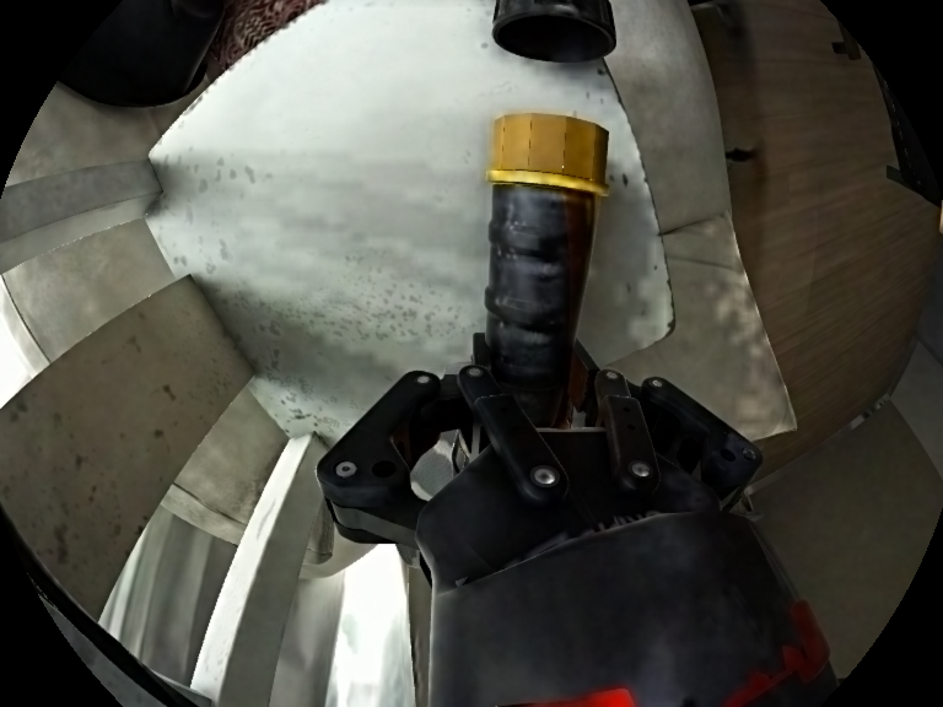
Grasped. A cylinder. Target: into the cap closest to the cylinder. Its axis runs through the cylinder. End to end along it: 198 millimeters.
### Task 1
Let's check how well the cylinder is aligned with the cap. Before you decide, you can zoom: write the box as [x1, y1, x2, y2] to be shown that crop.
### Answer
[270, 0, 820, 550]
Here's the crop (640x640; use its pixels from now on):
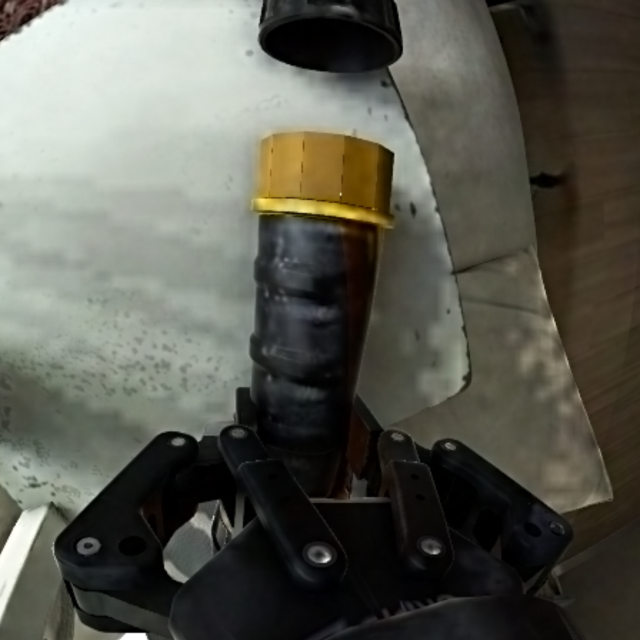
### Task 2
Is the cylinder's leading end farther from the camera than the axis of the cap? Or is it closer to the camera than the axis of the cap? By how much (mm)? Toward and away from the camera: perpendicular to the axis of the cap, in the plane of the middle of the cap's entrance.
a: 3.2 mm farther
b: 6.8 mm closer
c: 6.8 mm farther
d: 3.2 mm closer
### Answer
d
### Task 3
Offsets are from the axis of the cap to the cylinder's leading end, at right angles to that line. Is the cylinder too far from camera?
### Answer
No
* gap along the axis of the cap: 42.7 mm
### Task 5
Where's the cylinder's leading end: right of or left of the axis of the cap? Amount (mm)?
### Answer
right, 0.4 mm
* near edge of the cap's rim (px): (330, 17)
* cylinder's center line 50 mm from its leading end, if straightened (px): (318, 283)
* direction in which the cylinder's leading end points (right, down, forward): [0.05, -0.89, -0.46]
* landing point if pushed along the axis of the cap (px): (331, 44)
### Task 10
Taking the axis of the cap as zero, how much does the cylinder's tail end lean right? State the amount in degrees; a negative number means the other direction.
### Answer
-1
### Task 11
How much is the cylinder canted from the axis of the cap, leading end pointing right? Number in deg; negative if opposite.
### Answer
1
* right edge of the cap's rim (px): (395, 55)
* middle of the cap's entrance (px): (330, 47)
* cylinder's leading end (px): (328, 147)
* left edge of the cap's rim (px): (264, 45)
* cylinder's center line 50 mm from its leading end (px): (316, 283)
